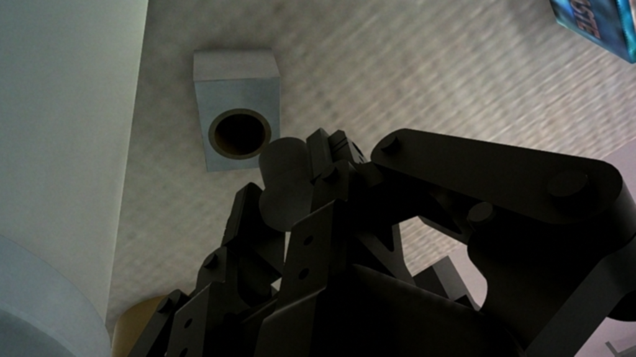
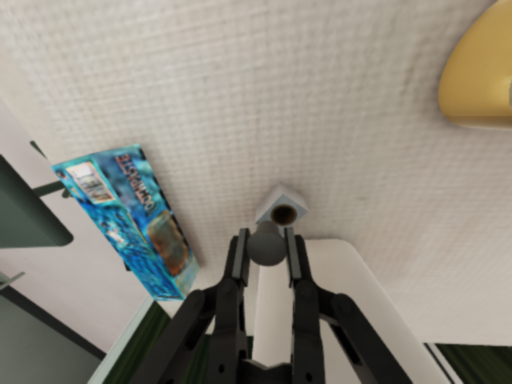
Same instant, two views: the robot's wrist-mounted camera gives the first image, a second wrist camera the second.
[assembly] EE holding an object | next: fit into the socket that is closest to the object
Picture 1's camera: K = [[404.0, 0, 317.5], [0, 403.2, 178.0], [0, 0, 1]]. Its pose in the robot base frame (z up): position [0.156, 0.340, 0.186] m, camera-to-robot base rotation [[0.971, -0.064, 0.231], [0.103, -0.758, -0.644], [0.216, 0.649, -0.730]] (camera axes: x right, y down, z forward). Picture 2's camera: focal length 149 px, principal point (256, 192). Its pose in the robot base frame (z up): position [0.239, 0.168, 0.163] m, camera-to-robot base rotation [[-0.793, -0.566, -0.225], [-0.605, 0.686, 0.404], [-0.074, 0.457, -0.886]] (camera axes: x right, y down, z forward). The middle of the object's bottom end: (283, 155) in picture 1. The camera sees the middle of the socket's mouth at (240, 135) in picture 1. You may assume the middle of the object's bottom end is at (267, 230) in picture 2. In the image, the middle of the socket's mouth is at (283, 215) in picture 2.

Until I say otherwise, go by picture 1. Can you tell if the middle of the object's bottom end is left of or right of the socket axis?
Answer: right

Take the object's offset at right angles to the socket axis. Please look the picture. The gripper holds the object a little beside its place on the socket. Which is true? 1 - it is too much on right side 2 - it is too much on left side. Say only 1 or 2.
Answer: 1

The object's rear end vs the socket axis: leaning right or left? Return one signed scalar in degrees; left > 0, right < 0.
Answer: -6

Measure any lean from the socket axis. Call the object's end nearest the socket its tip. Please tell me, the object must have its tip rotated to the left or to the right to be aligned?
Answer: To the right.

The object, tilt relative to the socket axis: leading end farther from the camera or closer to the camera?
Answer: closer

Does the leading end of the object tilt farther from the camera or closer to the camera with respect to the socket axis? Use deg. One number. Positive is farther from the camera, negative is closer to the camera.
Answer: -7

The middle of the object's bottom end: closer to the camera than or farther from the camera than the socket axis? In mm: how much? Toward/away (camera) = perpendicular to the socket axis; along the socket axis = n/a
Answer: closer, 5.6 mm

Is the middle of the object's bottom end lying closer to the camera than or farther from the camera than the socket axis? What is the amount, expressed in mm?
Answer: closer, 5.6 mm
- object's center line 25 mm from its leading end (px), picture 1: (301, 201)
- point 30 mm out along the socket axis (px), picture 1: (246, 177)
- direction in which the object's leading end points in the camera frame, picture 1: [-0.31, -0.71, 0.63]
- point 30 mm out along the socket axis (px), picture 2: (286, 235)
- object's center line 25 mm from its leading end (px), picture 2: (266, 248)
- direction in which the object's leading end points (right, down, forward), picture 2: [0.10, -0.32, 0.94]
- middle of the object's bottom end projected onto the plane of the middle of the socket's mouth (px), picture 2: (267, 212)
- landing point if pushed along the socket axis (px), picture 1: (274, 119)

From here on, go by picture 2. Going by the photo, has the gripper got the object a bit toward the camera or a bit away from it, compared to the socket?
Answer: A bit toward the camera, 4.8 mm.

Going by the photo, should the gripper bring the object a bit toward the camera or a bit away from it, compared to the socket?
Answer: A bit away from the camera, 4.8 mm.
